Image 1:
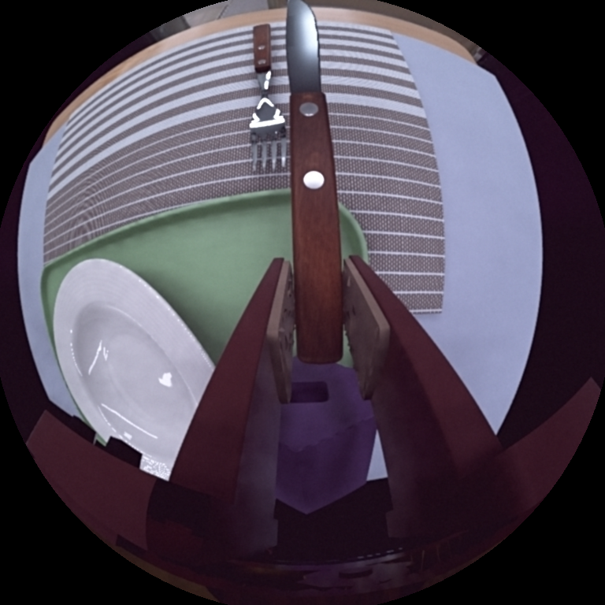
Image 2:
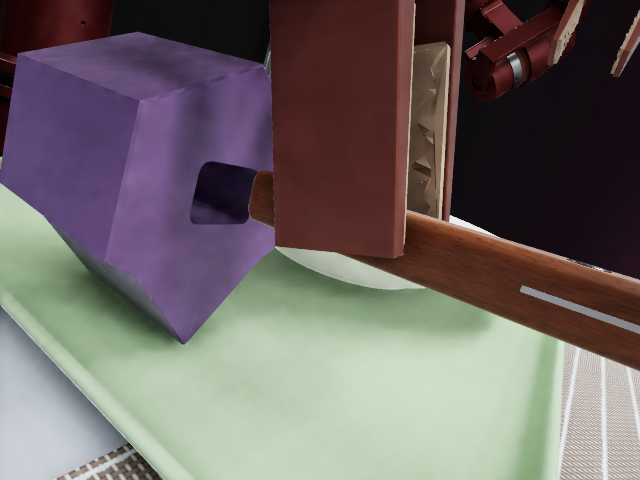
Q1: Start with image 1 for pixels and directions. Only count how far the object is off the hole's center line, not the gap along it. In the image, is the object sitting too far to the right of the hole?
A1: Yes

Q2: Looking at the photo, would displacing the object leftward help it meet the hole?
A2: Yes

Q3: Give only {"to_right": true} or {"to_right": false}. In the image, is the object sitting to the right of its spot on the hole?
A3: {"to_right": true}

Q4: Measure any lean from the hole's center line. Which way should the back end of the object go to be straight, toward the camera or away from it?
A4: Away from the camera, by 5°.

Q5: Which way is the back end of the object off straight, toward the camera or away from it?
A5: Toward the camera, by 5°.

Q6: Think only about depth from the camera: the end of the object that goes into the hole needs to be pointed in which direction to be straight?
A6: Toward the camera

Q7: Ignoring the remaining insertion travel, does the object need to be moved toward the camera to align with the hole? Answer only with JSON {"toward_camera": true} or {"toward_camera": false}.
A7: {"toward_camera": false}

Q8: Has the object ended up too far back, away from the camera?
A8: No
